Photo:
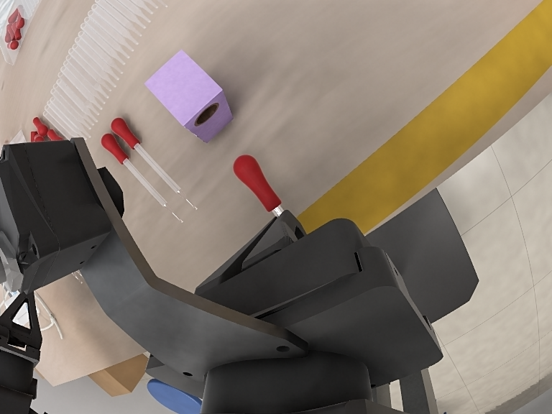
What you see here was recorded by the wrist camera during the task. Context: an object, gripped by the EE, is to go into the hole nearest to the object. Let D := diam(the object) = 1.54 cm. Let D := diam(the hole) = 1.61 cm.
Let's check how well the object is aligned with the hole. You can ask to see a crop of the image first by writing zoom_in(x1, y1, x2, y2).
zoom_in(150, 80, 300, 230)
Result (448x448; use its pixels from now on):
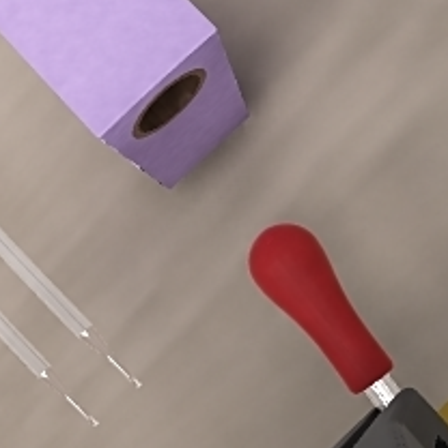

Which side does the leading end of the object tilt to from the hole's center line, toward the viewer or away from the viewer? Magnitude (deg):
0°

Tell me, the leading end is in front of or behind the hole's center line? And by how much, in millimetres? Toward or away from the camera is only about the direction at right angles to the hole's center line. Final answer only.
behind, 4.5 mm

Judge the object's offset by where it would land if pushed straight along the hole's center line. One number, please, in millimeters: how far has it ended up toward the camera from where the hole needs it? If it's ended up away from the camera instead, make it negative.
-4.5 mm
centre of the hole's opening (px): (169,103)
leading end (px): (263,230)
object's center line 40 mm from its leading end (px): (381,389)
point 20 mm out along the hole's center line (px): (235,173)
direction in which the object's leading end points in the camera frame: [-0.59, -0.80, -0.12]
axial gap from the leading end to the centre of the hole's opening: 31.7 mm
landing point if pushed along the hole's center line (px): (160,121)
